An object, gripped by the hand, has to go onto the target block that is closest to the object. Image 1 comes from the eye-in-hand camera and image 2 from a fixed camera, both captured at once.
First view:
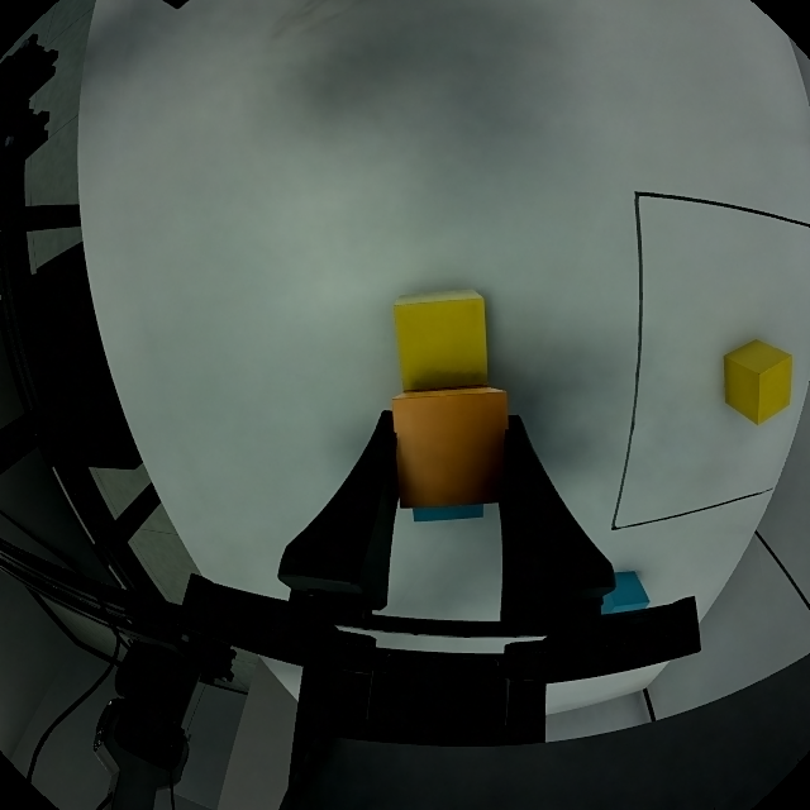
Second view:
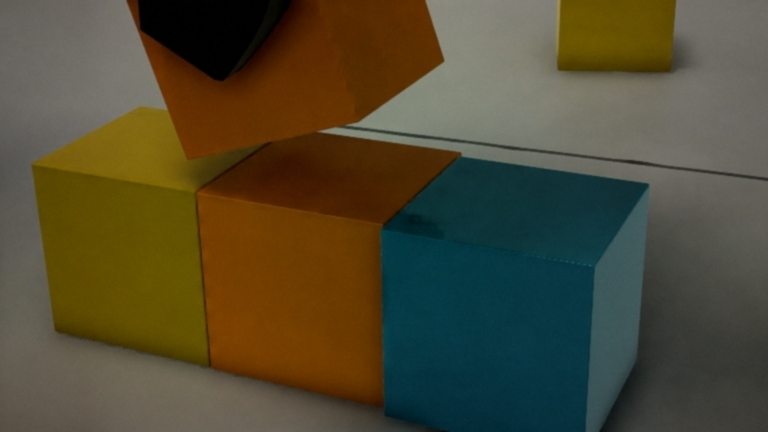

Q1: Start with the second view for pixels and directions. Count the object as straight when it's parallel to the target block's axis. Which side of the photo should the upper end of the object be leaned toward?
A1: The right.
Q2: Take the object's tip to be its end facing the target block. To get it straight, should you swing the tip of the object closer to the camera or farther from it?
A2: farther
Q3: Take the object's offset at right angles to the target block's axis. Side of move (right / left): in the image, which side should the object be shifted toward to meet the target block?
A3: Right
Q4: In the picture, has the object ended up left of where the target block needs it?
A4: Yes
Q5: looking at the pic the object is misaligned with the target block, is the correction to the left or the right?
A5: to the right
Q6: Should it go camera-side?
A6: Yes.
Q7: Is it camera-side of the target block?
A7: No.
